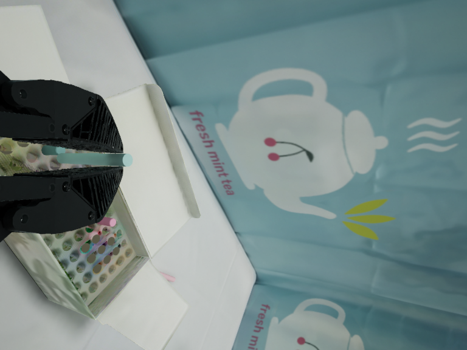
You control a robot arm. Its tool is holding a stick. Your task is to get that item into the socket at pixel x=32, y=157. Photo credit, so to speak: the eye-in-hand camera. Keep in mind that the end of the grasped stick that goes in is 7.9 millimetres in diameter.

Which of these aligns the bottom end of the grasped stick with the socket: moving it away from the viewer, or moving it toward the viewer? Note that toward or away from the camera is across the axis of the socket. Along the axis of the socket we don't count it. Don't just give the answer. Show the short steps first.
Leading end at (61, 158), socket at (32, 157)
Gap along the axis ≈ 25.7 mm
Pushed straight in, it lands at (42, 157)
Its miss has a component of 9.8 px away from the viewer
Scale that way ≈ 1.35 px/mm
Offset = 9.8 / 1.35 = 7.3 mm
So: Toward

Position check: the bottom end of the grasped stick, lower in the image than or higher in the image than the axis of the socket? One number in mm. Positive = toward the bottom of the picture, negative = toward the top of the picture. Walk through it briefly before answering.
Leading end at (61, 158), socket at (32, 157)
Gap along the axis ≈ 25.7 mm
Pushed straight in, it lands at (42, 157)
Its miss has a component of 0.1 px toward the bottom of the picture
Scale that way ≈ 1.25 px/mm
Offset = 0.1 / 1.25 = 0.1 mm
So: 0.1

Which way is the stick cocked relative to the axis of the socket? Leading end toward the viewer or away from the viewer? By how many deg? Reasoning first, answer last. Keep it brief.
If it were straight, the stick would be seen about 31° from end-on
It's seen about 32° from end-on
Its rear end leans 32 - 31 = 1° away from the viewer, so its leading end points toward the viewer
So: 1° toward

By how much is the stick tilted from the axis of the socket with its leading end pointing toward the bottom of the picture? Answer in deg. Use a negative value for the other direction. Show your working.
Leading end at (61, 158)
50 mm back along its center line: (106, 159)
If it were straight, that would be at (105, 159)
The difference has a component of 0.1 px toward the top of the picture
At about 1.46 px/mm, that's 0.1 / 1.46 = 0.1 mm
Its rear end leans asin(0.1 / 50) = 0° that way
So: 0

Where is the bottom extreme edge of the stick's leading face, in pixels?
(61, 163)

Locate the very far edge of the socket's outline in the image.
(38, 157)

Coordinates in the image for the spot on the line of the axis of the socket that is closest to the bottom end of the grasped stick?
(51, 157)
